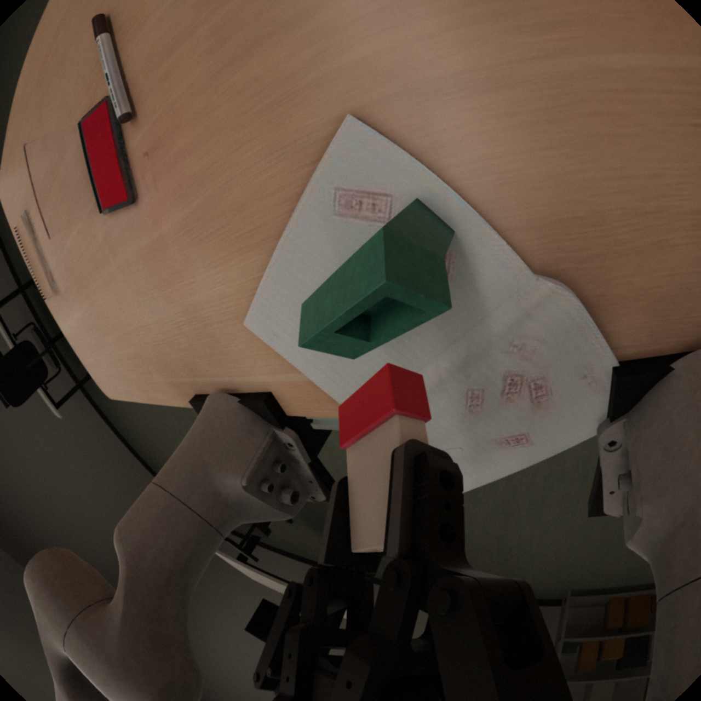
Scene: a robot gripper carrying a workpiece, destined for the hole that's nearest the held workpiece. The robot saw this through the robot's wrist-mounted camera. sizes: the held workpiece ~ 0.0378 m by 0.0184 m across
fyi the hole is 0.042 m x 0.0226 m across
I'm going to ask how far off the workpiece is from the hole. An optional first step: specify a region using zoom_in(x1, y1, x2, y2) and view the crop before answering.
zoom_in(230, 270, 490, 530)
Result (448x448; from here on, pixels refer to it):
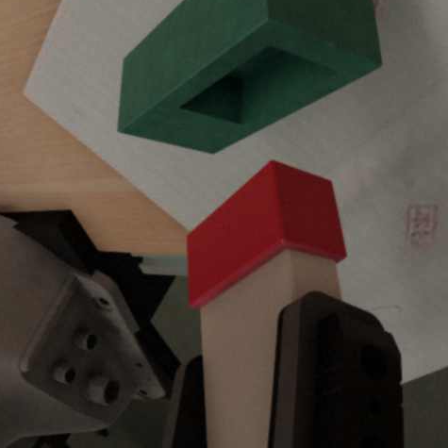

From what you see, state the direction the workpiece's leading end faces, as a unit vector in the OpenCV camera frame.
[-0.05, -0.77, 0.63]

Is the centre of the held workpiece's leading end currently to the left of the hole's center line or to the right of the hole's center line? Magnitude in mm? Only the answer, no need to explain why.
0.2 mm left

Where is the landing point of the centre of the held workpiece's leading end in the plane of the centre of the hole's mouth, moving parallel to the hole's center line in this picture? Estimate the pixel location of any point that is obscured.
(253, 91)

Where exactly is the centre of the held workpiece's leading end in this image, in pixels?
(255, 209)

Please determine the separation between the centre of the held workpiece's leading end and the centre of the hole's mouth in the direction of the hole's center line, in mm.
32.4

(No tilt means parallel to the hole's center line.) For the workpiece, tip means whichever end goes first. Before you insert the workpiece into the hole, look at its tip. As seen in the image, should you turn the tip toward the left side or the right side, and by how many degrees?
The right side, 5.1 degrees

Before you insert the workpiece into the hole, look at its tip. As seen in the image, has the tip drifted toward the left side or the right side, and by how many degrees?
The left side, 5.1 degrees

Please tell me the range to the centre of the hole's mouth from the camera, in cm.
15.2 cm

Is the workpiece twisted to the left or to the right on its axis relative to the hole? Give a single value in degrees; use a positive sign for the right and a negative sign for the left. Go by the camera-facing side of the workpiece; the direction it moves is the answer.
-0.2

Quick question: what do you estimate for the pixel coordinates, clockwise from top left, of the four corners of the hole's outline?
(178, 107), (269, 45), (339, 71), (243, 125)

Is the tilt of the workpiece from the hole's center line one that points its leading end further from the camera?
Yes

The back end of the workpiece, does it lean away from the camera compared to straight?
No

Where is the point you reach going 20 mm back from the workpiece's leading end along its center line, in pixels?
(263, 282)

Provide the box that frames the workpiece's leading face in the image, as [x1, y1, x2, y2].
[185, 157, 333, 249]
